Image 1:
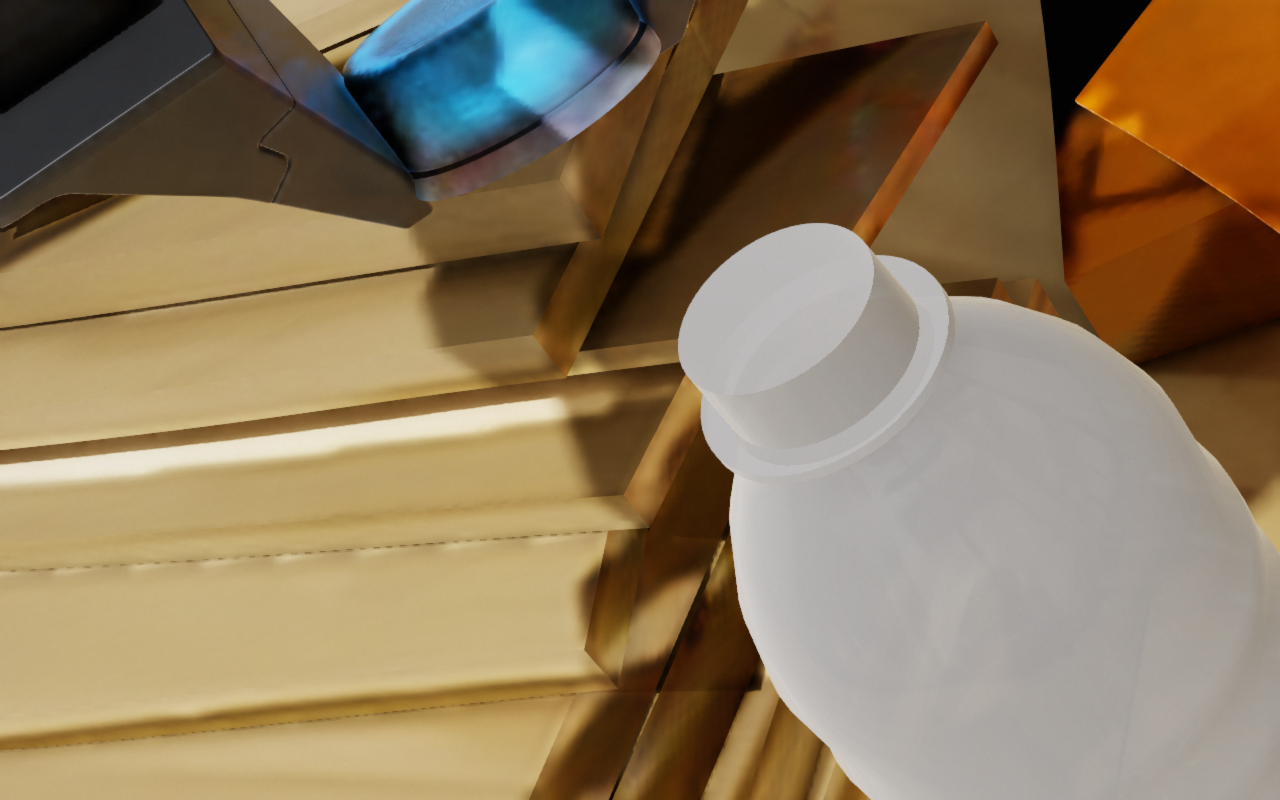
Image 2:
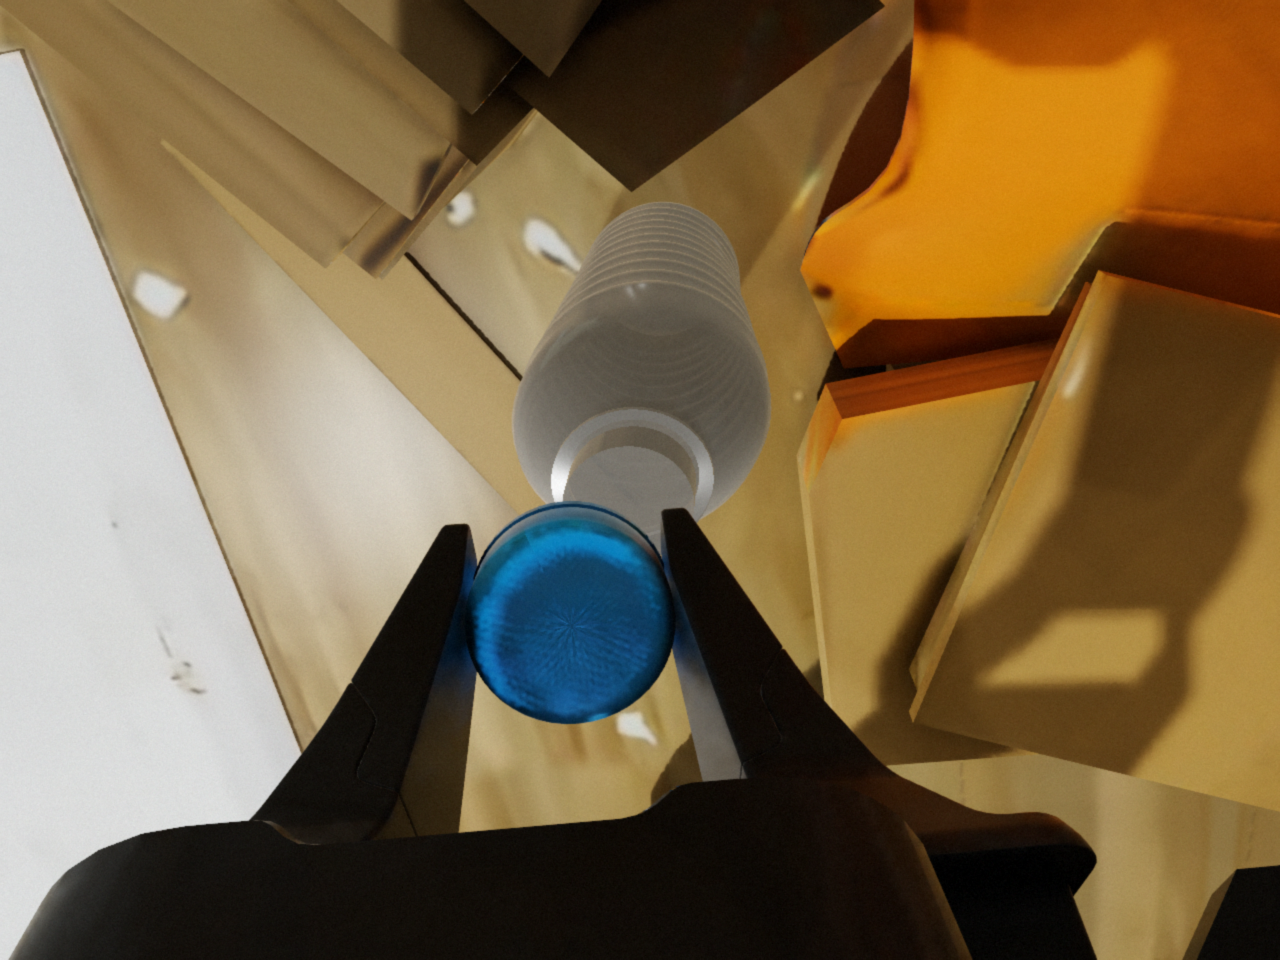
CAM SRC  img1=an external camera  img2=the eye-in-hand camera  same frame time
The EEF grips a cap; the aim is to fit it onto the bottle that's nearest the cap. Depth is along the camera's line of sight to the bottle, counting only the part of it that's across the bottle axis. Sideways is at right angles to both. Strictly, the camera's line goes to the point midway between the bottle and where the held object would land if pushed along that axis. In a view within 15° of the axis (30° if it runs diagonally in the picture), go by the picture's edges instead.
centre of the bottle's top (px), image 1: (774, 307)
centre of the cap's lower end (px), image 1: (536, 117)
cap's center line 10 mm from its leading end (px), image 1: (488, 42)
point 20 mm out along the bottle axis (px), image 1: (692, 197)
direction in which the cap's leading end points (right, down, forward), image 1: [0.51, 0.79, 0.34]
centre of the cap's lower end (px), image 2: (571, 598)
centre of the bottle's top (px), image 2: (628, 506)
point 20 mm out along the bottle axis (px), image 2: (626, 557)
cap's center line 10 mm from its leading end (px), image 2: (572, 614)
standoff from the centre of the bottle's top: 38.9 mm
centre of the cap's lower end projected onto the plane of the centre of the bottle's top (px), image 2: (585, 490)
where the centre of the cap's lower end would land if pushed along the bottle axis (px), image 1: (706, 335)
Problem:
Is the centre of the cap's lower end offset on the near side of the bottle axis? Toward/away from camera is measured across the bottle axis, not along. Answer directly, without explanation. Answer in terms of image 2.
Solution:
yes
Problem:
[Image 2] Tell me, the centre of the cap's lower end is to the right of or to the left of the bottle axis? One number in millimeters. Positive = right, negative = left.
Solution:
-8.7
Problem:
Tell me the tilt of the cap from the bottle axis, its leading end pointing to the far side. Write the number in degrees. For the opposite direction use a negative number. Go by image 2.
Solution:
+19.0
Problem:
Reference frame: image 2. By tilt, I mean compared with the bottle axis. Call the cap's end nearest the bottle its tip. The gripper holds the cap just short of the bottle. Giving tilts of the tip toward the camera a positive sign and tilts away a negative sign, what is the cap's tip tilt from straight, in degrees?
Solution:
-19.0°
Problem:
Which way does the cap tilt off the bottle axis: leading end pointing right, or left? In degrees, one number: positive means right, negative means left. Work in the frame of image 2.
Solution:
-2.8
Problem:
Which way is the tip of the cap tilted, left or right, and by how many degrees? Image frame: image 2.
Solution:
Left, 2.8 degrees
